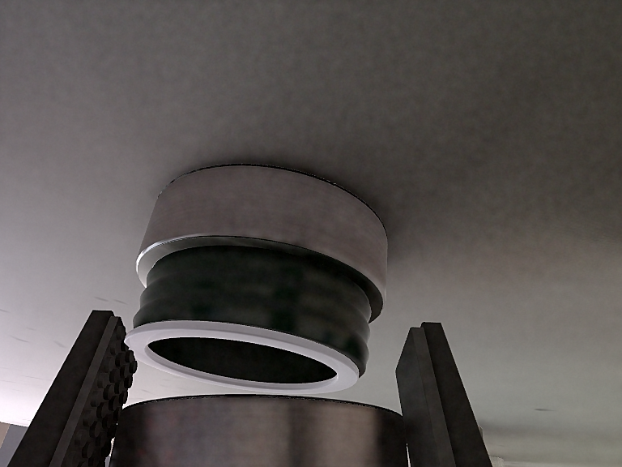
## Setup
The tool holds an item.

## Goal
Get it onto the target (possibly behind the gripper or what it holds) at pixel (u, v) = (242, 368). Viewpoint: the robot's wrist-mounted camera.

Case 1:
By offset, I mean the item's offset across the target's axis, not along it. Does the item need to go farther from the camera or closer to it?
Closer to the camera, by 3.2 mm.
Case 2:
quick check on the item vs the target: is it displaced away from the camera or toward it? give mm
away from the camera, 3.2 mm
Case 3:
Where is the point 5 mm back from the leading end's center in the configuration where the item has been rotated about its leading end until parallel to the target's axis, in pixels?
[262, 441]
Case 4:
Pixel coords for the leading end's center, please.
[265, 419]
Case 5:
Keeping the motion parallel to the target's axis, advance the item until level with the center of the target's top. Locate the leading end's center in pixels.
[272, 375]
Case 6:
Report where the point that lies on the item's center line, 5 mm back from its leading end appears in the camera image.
[264, 441]
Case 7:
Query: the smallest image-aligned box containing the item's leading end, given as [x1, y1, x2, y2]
[121, 393, 403, 435]
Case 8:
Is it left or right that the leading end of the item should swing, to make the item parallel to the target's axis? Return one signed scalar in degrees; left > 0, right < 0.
-6
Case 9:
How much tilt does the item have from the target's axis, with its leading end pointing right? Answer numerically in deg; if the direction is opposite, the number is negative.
-6
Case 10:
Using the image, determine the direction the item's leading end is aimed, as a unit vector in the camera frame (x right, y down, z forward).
[0.01, -0.86, 0.50]
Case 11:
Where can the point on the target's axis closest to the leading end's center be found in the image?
[234, 413]
